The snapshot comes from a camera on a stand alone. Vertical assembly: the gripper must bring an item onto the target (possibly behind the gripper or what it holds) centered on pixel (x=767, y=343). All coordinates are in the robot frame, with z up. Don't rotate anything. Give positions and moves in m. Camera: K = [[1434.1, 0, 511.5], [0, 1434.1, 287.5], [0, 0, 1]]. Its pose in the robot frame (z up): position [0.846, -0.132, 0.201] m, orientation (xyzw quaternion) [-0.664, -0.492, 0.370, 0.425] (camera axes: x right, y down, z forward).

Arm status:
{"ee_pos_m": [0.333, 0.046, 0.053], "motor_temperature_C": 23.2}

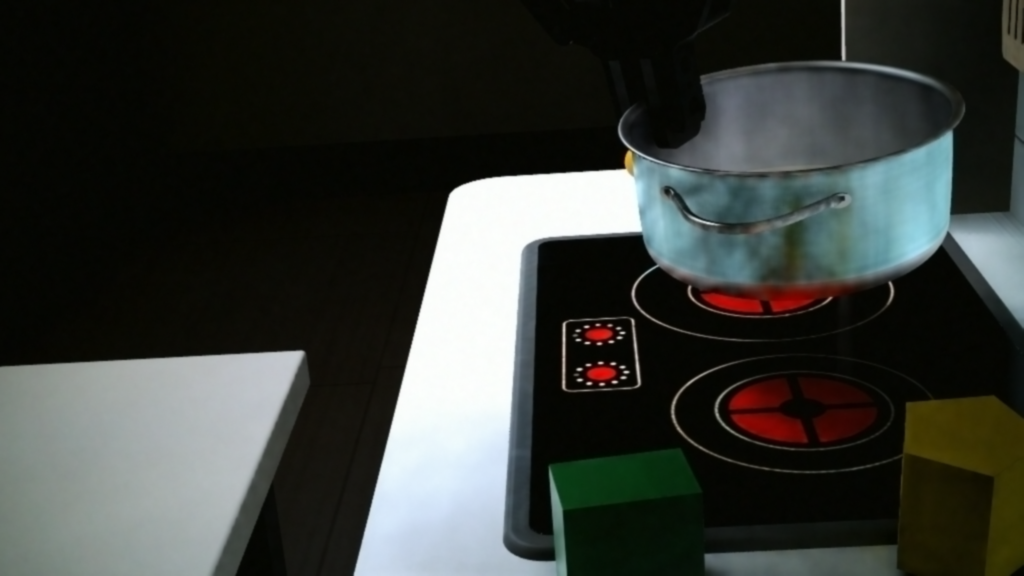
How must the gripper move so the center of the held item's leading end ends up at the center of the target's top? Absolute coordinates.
[0.331, 0.036, 0.014]
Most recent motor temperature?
23.2 C
